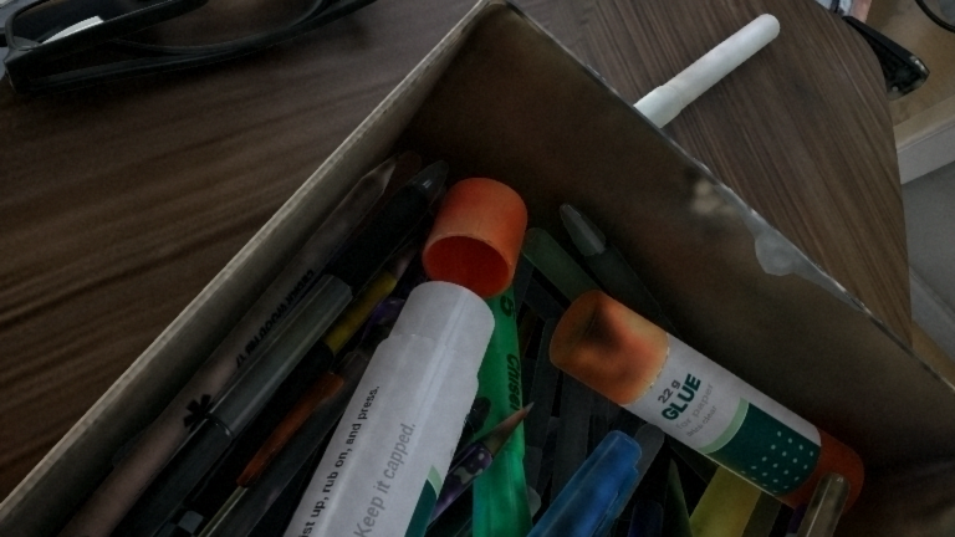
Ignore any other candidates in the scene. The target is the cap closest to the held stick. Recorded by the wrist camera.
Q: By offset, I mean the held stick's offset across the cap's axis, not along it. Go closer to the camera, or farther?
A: Farther.
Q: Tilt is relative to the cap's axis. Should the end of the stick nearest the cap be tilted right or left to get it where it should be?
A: left
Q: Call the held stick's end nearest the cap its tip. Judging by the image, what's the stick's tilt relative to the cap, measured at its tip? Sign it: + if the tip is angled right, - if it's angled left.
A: 4°
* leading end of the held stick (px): (450, 313)
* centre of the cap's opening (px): (466, 267)
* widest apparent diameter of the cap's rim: 86 px
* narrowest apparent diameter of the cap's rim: 58 px
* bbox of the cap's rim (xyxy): [425, 236, 508, 296]
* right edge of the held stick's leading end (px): (493, 330)
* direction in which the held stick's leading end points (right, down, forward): [0.29, -0.68, 0.67]
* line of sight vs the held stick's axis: 51°
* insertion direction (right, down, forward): [0.22, -0.70, 0.68]
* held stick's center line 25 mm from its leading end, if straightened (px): (425, 391)
